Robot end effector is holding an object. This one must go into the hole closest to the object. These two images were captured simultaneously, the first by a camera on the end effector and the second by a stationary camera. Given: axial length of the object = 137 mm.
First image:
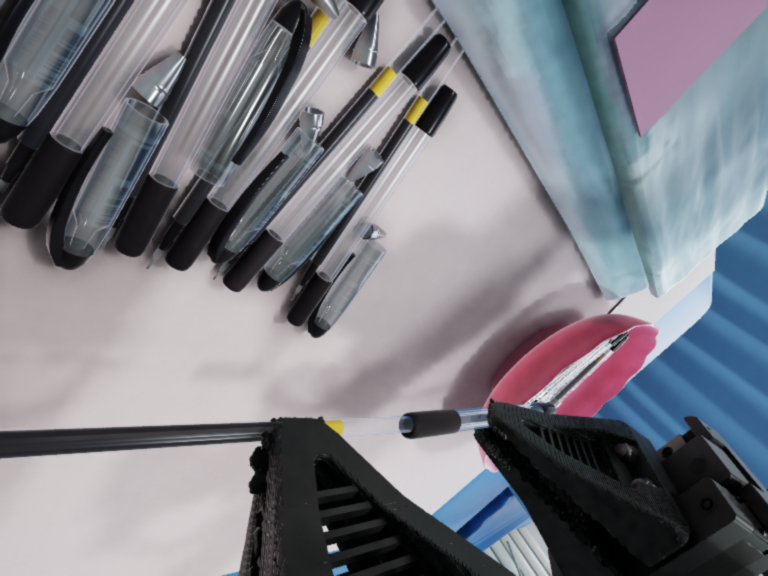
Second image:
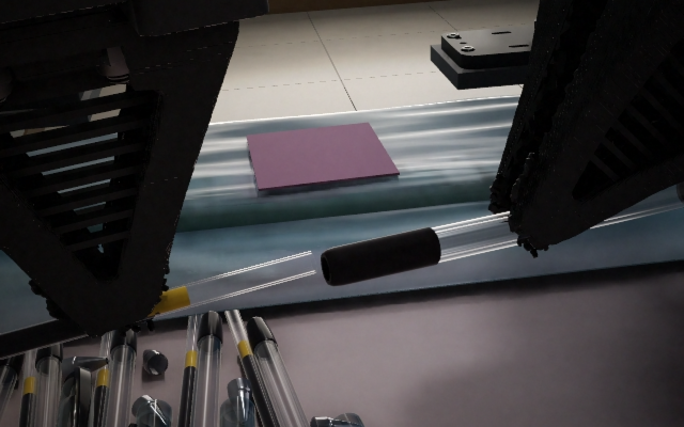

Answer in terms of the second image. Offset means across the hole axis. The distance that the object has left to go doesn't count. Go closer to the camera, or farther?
Closer.

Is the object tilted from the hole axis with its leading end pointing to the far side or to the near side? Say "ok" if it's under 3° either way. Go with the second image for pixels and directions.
ok
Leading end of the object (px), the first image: [408, 424]
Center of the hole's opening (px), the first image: [406, 426]
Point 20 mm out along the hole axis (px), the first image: [365, 428]
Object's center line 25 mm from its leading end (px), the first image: [354, 426]
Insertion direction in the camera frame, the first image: [0.72, 0.17, 0.67]
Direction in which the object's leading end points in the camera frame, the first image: [0.73, 0.18, 0.66]
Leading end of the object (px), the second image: [313, 262]
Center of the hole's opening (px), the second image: [326, 268]
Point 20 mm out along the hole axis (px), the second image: [246, 290]
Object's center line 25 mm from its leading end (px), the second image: [212, 289]
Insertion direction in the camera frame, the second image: [0.93, -0.23, 0.28]
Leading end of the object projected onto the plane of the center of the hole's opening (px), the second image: [322, 259]
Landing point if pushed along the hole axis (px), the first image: [412, 423]

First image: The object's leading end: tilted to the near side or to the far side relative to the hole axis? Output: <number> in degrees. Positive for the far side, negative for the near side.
0

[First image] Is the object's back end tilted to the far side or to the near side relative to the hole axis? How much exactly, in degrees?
0°
